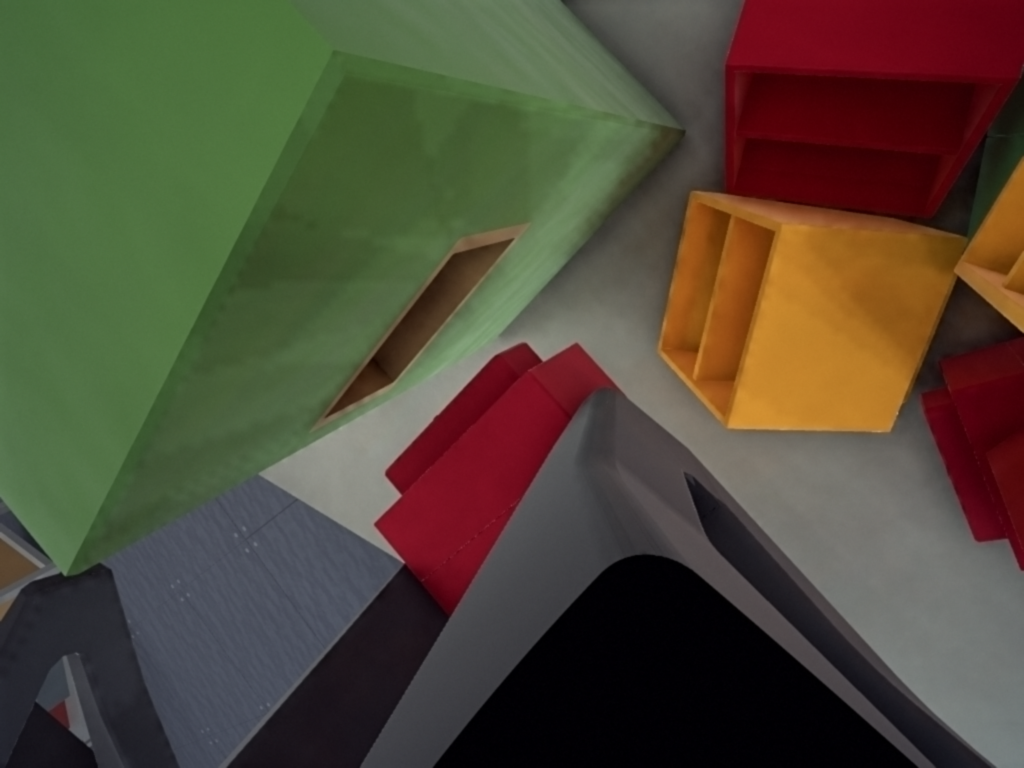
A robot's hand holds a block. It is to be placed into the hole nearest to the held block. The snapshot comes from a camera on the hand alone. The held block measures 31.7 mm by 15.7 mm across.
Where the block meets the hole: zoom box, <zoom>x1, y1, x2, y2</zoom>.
<zoom>170, 100, 660, 590</zoom>
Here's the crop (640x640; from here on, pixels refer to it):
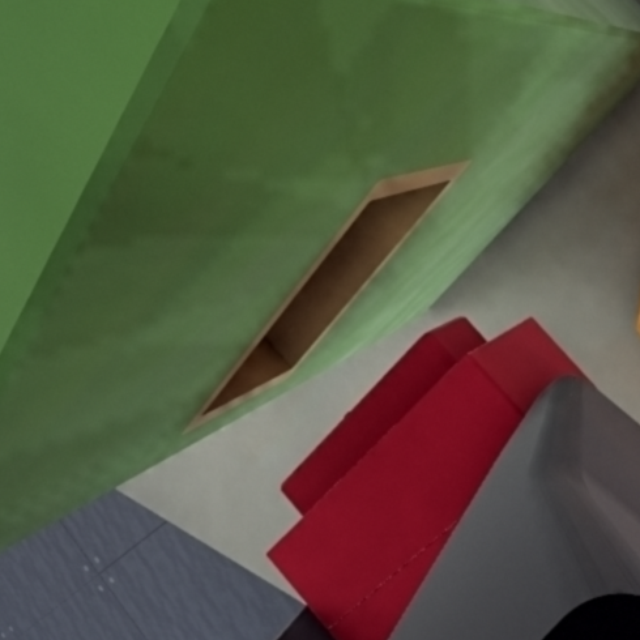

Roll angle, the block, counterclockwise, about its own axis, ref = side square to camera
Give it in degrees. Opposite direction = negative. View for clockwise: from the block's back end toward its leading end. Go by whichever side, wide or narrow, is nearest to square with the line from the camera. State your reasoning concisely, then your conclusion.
Across its leading end, its midline runs from [299, 473] to [445, 320]
Square to the camera, that would run from [268, 487] to [461, 320]
So it's rolled about 35° counterclockwise
So: 35

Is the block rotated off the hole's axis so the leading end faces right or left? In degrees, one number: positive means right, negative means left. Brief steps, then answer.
Leading end at [366, 402]
10 mm back along its center line: [434, 479]
If it were straight, that would be at [435, 478]
The difference has a component of 1.2 px left
At about 10.36 px/mm, that's 1.2 / 10.36 = 0.1 mm
Its back end leans asin(0.1 / 10) = 1° that way, so its leading end points right
So: 1

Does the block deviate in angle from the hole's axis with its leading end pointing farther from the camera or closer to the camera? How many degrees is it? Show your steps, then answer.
If it were straight, the block would be seen about 84° from end-on
It's seen about 82° from end-on
Its back end leans 84 - 82 = 2° closer to the camera, so its leading end points farther from the camera
So: Farther, 2°

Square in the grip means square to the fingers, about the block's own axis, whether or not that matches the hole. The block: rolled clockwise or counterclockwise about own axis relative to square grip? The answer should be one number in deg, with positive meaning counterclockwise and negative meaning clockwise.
7

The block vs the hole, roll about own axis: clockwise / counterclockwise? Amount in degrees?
Clockwise, 3°

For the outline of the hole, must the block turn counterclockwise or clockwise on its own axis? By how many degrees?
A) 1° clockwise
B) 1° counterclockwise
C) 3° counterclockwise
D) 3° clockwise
C

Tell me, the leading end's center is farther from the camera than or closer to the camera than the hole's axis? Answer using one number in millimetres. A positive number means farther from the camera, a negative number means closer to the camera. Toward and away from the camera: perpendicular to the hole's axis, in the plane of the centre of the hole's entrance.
-4.0

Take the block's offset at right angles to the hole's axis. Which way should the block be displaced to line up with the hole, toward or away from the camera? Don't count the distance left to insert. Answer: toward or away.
away

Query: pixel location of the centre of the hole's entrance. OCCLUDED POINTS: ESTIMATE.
[323, 300]

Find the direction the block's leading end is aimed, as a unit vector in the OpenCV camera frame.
[-0.66, -0.74, 0.10]

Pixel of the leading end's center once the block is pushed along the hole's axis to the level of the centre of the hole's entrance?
[290, 317]
